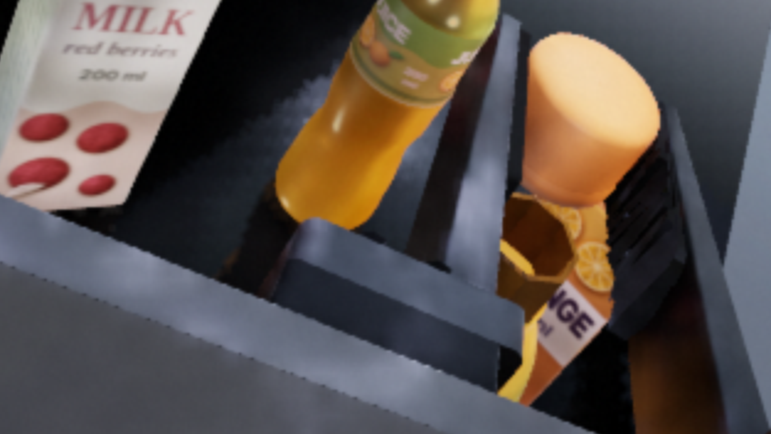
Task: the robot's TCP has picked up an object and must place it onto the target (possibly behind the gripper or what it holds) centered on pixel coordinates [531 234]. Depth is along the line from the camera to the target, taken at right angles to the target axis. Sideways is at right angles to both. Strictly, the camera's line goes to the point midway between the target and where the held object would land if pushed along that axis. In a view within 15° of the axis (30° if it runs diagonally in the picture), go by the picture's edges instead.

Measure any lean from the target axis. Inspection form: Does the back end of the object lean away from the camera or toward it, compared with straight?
The back end leans 4° toward the camera.
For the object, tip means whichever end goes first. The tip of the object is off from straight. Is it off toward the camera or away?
away
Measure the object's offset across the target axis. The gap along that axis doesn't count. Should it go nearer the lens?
No
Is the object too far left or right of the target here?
left
